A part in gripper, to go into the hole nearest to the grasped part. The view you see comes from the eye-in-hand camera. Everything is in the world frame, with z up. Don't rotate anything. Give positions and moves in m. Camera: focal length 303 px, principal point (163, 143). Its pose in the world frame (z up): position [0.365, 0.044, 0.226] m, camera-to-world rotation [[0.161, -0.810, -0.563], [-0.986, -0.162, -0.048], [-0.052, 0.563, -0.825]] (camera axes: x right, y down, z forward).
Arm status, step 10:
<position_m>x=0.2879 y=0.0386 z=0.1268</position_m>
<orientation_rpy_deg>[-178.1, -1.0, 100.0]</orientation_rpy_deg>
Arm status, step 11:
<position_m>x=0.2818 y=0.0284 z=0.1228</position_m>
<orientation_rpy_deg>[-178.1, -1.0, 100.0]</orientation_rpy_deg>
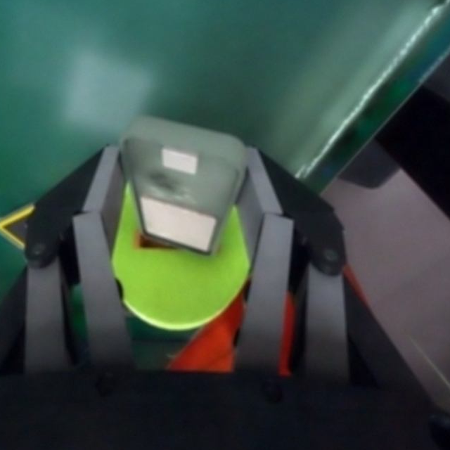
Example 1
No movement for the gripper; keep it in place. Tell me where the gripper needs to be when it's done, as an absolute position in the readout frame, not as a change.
x=0.2818 y=0.0284 z=0.1228
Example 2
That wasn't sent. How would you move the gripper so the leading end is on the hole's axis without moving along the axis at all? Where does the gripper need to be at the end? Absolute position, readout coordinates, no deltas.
x=0.2821 y=0.0296 z=0.1213
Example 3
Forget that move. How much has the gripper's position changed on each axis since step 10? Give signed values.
x=-0.0061 y=-0.0102 z=-0.0040
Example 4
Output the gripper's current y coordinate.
0.0284
